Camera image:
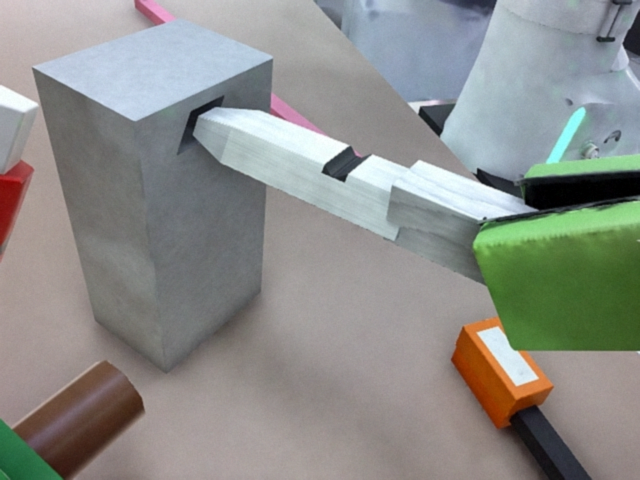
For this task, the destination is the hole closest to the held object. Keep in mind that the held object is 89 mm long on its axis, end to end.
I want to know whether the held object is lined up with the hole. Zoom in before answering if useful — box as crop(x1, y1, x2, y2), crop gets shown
crop(120, 0, 410, 290)
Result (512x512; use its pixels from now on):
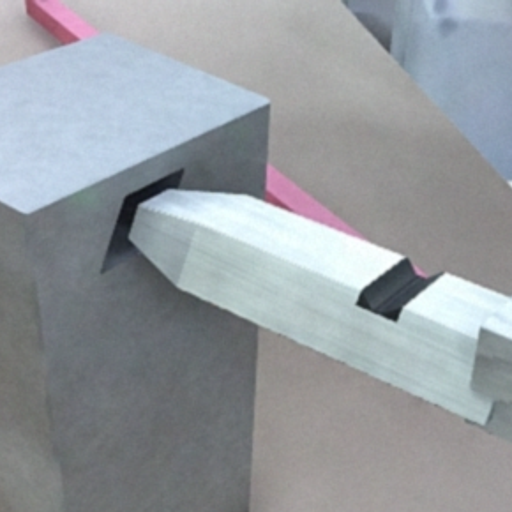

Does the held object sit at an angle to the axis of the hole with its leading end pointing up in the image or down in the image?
down

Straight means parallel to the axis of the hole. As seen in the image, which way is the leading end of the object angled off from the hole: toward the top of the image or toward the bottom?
bottom

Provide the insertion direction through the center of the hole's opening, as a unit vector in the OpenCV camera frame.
[-0.81, -0.45, 0.37]

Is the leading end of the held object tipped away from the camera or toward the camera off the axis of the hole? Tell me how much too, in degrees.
away, 1°

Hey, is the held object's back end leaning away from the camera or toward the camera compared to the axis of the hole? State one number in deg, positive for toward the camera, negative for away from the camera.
1

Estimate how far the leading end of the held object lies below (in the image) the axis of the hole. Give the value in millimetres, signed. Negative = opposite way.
-1

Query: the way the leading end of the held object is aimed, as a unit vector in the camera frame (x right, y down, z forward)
[-0.83, -0.40, 0.40]

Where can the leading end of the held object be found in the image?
[147, 213]

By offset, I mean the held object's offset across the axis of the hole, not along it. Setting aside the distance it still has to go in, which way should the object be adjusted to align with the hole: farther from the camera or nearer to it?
Farther

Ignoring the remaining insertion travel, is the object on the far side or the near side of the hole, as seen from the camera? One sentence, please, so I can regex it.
It is on the near side.

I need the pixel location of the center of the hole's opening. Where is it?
[142, 220]

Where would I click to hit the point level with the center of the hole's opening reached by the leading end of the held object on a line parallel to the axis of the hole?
[142, 210]
